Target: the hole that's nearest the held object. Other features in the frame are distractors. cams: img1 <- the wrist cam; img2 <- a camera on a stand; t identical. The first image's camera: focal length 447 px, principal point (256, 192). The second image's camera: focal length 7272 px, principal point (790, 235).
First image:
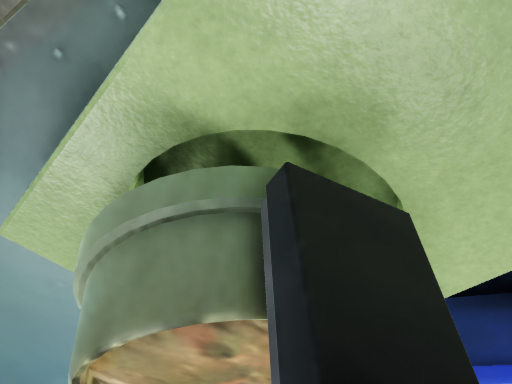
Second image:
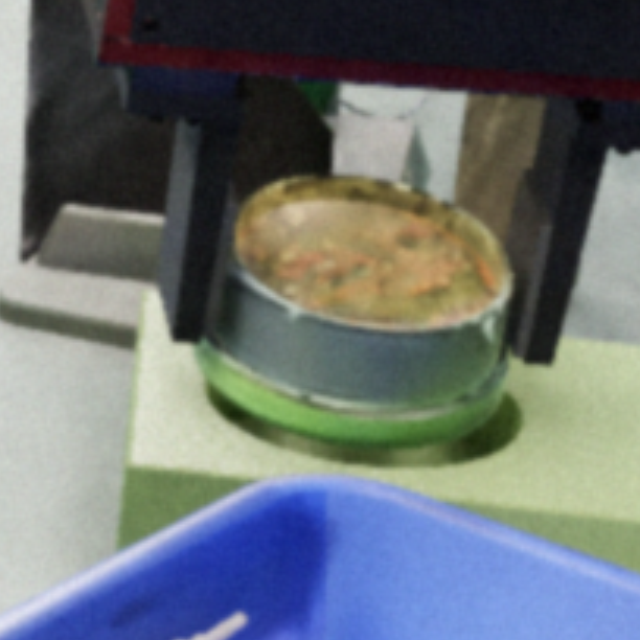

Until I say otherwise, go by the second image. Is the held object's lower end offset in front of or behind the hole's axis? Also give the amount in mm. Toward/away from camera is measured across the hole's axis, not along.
5 mm behind
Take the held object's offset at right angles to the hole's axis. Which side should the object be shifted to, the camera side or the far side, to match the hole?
The camera side, 5 mm.
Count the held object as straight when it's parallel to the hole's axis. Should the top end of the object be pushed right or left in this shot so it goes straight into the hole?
Left.
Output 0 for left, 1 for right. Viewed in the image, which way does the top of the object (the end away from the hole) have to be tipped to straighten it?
0
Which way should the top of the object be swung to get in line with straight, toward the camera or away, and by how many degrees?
Away from the camera, 10.2°
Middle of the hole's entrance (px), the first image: (262, 245)
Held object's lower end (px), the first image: (232, 266)
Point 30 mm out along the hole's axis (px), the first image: (249, 352)
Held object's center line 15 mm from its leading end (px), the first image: (235, 321)
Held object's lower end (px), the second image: (346, 363)
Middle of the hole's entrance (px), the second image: (364, 402)
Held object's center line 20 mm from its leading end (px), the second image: (361, 292)
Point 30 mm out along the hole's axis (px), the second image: (379, 283)
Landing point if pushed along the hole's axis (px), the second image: (343, 391)
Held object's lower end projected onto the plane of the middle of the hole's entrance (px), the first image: (236, 245)
